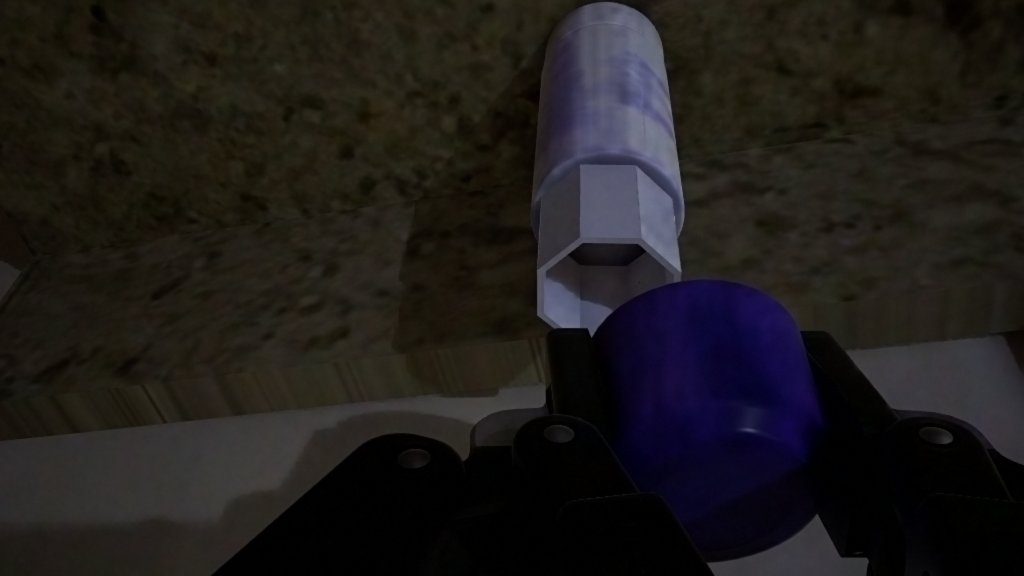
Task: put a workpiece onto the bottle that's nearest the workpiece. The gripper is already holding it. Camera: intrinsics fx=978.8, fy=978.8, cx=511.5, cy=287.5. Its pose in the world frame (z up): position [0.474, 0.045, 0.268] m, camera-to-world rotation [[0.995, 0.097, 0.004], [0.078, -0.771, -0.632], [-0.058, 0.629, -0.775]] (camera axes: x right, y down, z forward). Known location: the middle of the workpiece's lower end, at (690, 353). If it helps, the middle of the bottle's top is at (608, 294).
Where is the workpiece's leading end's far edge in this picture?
(692, 421)
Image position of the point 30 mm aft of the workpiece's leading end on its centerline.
(720, 501)
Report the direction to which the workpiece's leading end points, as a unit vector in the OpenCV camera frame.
[-0.01, -0.67, 0.74]
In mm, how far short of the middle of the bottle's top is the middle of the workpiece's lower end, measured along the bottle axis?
34 mm
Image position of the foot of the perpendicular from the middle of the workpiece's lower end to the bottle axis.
(612, 413)
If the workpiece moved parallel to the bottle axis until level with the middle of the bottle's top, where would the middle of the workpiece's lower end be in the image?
(676, 236)
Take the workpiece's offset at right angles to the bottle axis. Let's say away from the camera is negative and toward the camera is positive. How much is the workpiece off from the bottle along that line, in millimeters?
+13 mm
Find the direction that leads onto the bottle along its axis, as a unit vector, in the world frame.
[0.00, 0.00, -1.00]
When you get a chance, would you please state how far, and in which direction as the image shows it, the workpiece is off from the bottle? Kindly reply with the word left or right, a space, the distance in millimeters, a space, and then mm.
right 14 mm
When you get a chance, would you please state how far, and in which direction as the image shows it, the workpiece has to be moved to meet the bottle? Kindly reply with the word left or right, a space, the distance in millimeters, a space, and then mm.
left 14 mm
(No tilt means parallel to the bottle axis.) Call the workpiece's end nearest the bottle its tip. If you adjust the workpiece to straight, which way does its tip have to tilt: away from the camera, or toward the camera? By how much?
Away from the camera, 4 degrees
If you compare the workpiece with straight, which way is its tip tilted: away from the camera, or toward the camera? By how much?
Toward the camera, 4 degrees
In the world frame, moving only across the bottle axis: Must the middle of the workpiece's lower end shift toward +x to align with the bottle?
No
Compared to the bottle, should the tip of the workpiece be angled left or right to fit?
Right.
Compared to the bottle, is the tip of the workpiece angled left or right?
Left.
